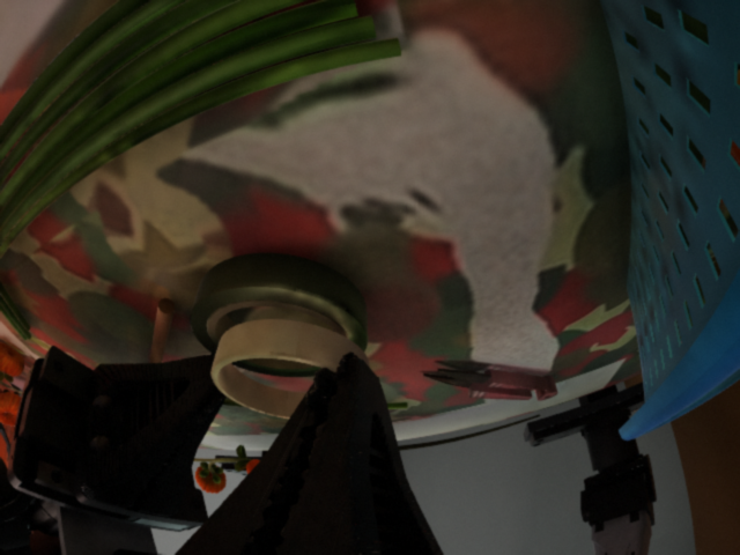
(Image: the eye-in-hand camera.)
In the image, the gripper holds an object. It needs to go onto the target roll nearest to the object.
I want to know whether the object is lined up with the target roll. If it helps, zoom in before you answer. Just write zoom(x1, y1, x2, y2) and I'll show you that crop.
zoom(130, 160, 520, 550)
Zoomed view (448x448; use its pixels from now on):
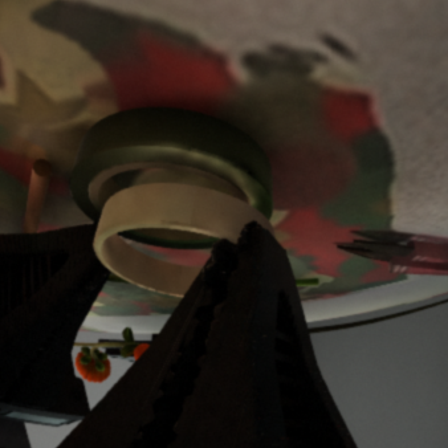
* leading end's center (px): (187, 235)
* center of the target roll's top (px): (169, 210)
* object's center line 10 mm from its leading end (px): (182, 267)
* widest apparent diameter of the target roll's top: 207 px
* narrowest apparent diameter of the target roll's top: 101 px
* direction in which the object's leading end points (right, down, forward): [0.00, -0.72, 0.70]
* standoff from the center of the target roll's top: 9.0 mm
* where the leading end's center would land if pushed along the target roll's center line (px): (189, 207)
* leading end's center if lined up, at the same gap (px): (166, 237)
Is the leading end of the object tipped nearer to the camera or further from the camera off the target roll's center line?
further
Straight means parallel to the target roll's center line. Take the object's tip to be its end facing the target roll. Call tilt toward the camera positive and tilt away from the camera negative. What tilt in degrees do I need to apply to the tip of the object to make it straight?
+3°
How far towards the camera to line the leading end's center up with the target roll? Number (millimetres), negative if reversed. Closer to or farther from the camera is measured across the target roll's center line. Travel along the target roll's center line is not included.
-3.3
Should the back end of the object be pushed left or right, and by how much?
Right, 3°
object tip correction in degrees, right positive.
-3
